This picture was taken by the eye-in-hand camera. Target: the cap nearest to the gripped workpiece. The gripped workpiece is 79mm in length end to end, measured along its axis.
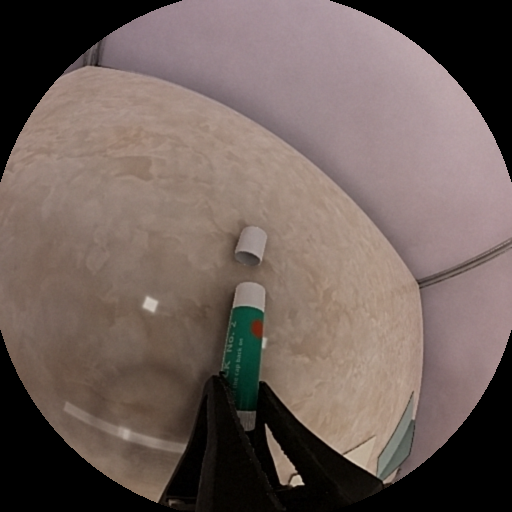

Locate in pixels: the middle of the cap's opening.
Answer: [247, 259]

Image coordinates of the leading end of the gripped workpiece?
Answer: [250, 290]

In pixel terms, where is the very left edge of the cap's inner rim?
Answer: [234, 255]

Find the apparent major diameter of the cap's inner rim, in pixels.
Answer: 27

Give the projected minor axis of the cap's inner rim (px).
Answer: 13

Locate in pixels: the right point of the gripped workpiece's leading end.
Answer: [264, 292]

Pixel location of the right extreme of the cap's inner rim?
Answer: [260, 262]

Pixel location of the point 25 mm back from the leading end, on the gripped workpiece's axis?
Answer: [246, 328]

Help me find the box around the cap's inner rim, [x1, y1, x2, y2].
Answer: [234, 251, 260, 265]

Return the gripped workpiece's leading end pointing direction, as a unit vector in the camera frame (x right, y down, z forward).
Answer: [0.09, -0.73, 0.67]

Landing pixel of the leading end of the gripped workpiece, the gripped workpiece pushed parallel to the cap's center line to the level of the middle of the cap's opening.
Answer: [258, 259]

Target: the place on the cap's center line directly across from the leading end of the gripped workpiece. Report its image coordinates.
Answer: [238, 288]

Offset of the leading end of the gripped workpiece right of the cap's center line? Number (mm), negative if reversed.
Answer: 7.5

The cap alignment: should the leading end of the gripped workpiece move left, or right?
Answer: Left

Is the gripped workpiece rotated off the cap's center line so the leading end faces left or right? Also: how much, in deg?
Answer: 5.8 degrees left

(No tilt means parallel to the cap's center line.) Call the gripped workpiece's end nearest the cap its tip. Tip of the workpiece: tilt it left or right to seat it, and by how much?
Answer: Right by 5.8°

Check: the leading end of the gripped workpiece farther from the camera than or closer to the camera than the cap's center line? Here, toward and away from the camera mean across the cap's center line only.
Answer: Closer

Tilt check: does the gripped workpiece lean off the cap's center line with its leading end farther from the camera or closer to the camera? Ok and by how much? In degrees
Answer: 12.6 degrees farther

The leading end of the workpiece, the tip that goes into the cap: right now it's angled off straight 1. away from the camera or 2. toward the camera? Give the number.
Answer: 1
